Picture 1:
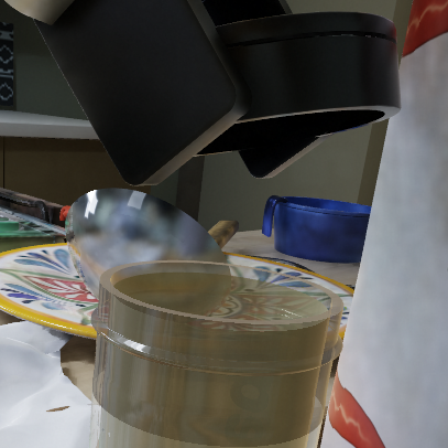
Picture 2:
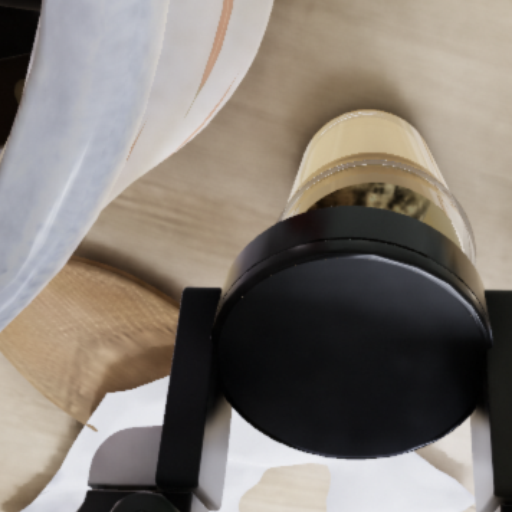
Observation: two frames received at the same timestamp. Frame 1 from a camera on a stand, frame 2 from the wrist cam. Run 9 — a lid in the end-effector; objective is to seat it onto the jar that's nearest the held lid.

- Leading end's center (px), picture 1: (250, 137)
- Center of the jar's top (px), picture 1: (220, 287)
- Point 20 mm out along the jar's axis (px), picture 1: (234, 176)
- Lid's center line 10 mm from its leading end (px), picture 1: (244, 76)
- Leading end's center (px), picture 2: (352, 322)
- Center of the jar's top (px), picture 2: (372, 275)
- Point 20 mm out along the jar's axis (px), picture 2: (374, 310)
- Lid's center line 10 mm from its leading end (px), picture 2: (350, 357)
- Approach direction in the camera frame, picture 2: [0.04, -0.42, 0.91]
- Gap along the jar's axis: 26.5 mm
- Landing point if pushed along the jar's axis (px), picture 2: (353, 274)
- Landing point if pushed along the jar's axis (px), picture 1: (230, 283)
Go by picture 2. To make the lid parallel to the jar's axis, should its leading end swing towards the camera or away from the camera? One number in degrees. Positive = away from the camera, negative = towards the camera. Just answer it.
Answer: 15
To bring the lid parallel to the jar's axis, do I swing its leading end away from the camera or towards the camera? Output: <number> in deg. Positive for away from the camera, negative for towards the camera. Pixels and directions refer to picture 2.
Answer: 15
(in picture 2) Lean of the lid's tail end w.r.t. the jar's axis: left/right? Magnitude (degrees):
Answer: Left, 2 degrees
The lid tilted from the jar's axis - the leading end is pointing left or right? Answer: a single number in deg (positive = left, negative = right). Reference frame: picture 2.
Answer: -2
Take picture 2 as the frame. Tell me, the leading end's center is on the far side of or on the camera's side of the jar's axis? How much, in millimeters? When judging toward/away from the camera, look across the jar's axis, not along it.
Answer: Camera's side, 0.3 mm
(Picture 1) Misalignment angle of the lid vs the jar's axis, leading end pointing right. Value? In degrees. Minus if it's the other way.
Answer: 13
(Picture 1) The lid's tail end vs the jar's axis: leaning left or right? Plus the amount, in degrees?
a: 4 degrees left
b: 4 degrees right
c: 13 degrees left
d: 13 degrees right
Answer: c
